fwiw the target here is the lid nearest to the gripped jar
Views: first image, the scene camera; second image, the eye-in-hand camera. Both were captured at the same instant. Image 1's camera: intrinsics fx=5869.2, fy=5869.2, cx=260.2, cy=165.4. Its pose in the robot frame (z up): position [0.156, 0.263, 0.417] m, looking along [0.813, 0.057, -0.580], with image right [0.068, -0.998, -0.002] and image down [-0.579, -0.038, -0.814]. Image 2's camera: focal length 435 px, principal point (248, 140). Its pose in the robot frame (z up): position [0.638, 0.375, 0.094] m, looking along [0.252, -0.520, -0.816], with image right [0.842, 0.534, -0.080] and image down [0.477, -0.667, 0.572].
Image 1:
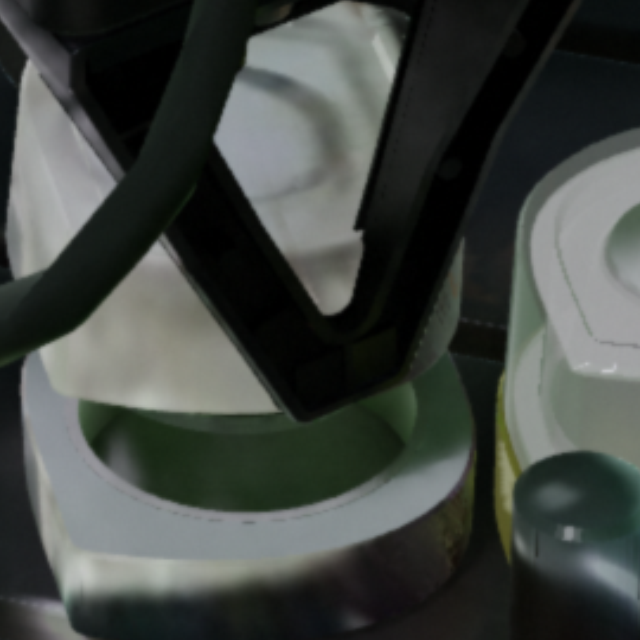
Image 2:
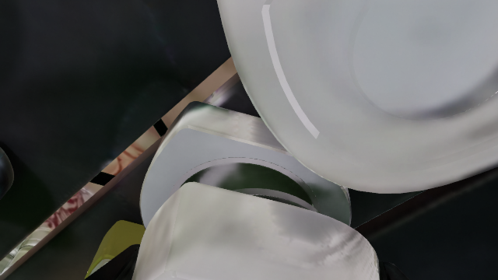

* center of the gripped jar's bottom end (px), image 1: (225, 341)
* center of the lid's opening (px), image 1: (247, 404)
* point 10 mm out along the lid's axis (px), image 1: (246, 333)
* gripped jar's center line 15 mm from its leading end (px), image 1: (234, 230)
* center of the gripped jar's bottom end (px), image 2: (258, 237)
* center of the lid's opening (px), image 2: (243, 219)
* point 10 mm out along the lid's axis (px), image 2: (239, 249)
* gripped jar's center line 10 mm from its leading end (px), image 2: (256, 272)
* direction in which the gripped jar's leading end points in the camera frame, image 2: [0.08, -0.63, 0.77]
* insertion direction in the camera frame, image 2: [0.08, -0.57, 0.82]
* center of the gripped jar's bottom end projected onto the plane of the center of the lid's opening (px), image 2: (260, 220)
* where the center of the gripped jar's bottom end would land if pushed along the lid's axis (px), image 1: (226, 384)

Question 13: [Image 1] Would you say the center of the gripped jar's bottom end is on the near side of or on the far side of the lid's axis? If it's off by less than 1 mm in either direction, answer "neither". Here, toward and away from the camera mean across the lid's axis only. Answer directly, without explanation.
far side

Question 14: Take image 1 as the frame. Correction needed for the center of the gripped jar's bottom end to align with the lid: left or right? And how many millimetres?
2.4 mm right

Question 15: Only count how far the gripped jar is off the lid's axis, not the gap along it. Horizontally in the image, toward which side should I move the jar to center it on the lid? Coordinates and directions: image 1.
The right.

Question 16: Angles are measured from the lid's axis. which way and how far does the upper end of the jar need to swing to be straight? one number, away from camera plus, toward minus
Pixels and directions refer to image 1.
-2°

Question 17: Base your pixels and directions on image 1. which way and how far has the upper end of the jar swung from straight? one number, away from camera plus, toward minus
+2°

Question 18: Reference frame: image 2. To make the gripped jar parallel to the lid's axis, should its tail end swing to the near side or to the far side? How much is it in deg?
4° to the near side

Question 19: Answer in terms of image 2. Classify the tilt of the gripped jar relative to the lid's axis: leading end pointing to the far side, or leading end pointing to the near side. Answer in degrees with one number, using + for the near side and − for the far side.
4
